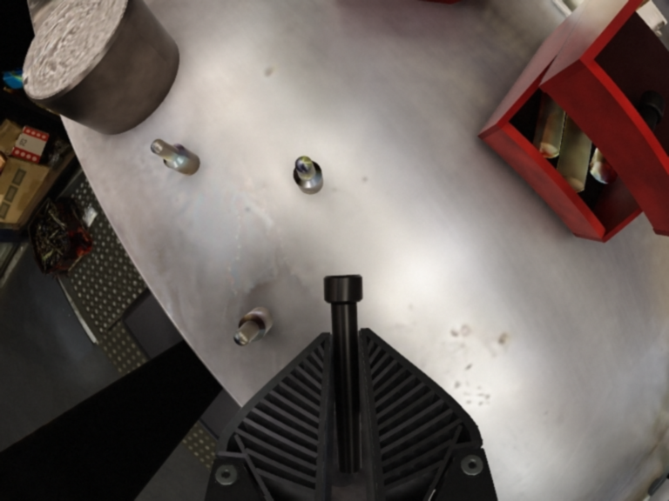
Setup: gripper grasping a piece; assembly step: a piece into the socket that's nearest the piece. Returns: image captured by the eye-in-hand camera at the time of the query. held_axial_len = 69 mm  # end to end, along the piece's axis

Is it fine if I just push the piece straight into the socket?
Not yet. Tilt the piece's back end 5 degrees right and 25 degrees closer to the camera, pivoting on its leading end. Move the piece 3.3 mm left. Then push it straight in.
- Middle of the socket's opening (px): [340, 472]
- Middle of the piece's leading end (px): [349, 468]
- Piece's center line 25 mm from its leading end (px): [347, 407]
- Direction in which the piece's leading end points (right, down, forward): [0.04, 1.00, -0.06]
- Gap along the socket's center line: 3.5 mm
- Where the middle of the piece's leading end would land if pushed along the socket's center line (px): [349, 472]
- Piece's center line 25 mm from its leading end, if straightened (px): [353, 428]
